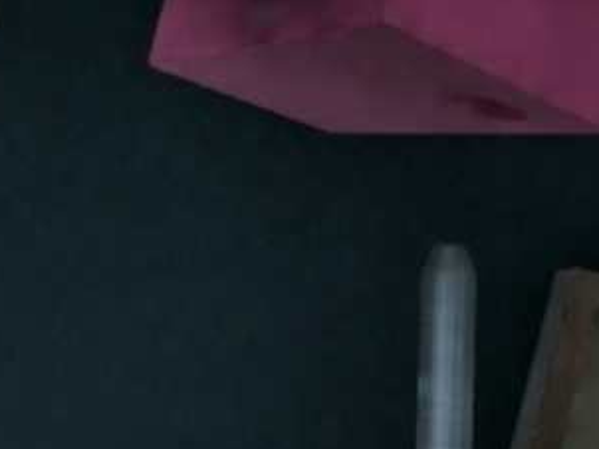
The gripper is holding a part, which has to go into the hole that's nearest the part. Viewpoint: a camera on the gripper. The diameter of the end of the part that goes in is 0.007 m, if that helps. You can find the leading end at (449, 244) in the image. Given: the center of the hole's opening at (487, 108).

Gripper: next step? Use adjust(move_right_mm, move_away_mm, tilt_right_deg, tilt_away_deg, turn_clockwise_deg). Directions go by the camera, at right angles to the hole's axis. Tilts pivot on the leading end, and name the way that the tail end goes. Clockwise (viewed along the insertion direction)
adjust(0.4, -2.6, -13, 1, 0)
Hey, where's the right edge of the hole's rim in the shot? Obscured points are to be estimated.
(527, 118)
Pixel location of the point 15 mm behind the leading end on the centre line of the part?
(446, 360)
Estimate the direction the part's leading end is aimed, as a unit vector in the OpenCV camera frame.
[0.03, -1.00, 0.03]
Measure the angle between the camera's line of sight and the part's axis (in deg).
86
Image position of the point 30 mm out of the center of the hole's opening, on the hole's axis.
(428, 337)
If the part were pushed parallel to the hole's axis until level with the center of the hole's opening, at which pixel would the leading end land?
(483, 111)
